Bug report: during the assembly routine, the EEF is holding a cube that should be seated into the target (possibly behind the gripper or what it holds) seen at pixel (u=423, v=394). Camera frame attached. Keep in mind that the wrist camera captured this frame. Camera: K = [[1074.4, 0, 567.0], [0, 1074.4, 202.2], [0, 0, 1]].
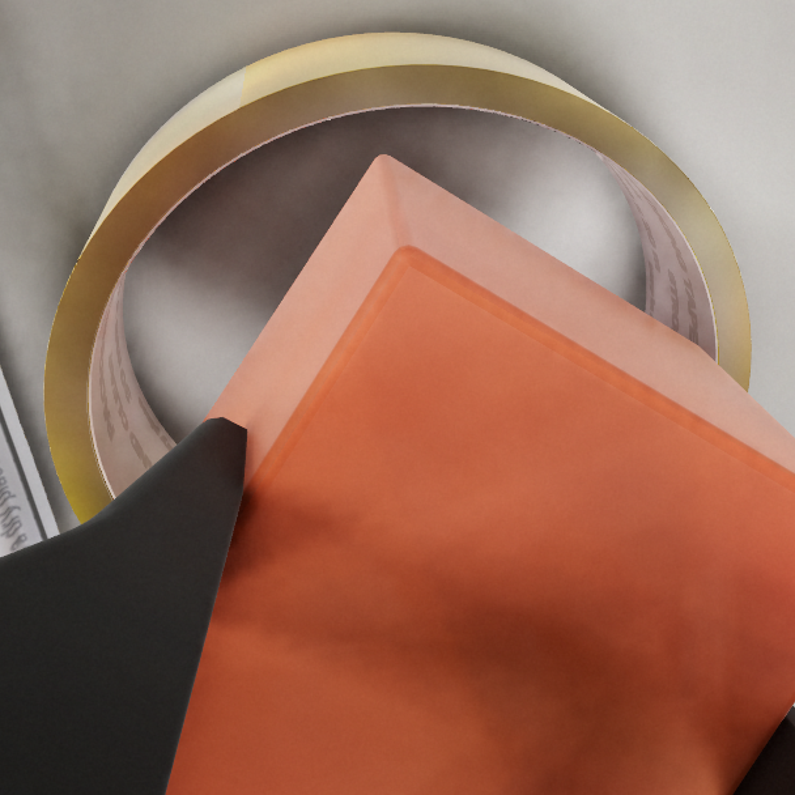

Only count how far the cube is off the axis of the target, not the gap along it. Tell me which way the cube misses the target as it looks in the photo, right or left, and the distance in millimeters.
Right, 0.7 millimeters

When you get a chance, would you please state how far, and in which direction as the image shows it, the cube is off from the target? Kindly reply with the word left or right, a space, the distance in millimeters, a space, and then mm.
right 0.7 mm

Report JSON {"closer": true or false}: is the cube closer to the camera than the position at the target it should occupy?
{"closer": false}

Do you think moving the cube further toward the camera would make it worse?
No
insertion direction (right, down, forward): [-0.23, -0.28, 0.93]

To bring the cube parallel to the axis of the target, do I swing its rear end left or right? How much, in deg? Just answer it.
right, 1 deg
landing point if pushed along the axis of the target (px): (430, 402)
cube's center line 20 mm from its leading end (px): (451, 501)
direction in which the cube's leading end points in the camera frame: [-0.20, -0.18, 0.96]

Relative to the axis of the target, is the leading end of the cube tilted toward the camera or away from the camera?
away

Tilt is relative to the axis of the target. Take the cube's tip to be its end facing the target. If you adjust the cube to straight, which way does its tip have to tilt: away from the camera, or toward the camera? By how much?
Toward the camera, 6 degrees
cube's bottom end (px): (436, 426)
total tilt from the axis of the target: 6 deg
